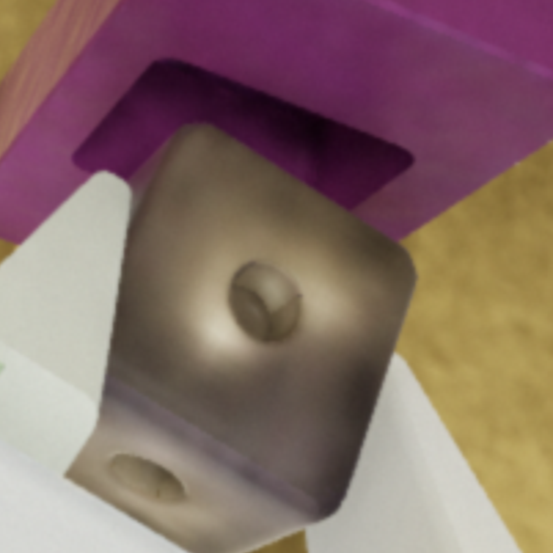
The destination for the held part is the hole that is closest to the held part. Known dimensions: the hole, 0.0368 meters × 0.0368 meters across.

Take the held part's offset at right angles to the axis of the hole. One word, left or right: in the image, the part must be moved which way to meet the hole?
left

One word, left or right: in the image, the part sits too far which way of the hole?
right

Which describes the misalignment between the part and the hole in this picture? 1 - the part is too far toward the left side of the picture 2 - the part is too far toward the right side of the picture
2

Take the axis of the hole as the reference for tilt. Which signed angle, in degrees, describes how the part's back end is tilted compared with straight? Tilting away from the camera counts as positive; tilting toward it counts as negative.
-6°

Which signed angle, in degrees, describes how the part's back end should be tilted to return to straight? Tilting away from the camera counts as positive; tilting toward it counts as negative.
+6°

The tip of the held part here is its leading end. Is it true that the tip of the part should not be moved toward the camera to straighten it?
No

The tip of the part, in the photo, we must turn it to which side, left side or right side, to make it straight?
left

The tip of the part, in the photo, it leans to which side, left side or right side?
right

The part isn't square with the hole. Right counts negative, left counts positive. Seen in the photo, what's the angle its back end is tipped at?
11°
